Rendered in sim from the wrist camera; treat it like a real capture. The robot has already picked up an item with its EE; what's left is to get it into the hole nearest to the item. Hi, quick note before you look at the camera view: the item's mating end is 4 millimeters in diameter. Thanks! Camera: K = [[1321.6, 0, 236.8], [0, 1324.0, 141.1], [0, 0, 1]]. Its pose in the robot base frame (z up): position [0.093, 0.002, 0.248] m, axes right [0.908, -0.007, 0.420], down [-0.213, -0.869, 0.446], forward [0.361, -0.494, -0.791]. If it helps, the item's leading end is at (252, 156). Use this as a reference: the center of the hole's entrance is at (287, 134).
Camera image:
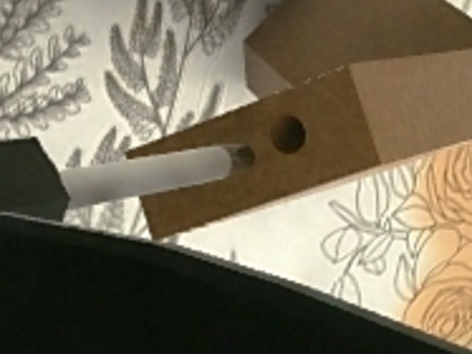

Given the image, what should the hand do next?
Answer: Shift the item 1.7 mm toward the top of the picture and 3.7 mm to the near side. Then slide it straight in.
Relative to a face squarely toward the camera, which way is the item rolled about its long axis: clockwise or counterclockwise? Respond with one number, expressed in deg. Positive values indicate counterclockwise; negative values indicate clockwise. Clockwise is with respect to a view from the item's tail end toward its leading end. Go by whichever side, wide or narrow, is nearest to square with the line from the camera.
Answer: 8
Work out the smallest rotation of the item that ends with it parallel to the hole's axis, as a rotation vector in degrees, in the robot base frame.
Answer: [1, 0, 1]
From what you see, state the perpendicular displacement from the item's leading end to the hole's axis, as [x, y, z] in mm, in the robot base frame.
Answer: [2.3, 3.0, 1.6]
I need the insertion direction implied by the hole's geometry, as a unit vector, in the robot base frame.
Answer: [0.79, -0.34, -0.52]
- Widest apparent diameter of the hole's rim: 40 px
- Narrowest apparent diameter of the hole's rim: 35 px
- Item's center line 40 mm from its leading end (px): (54, 191)
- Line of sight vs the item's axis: 29°
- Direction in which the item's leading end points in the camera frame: [0.49, -0.08, 0.87]
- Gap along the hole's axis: 3.2 mm
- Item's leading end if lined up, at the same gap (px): (275, 137)
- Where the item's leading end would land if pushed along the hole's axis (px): (265, 153)
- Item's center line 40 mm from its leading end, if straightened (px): (52, 202)
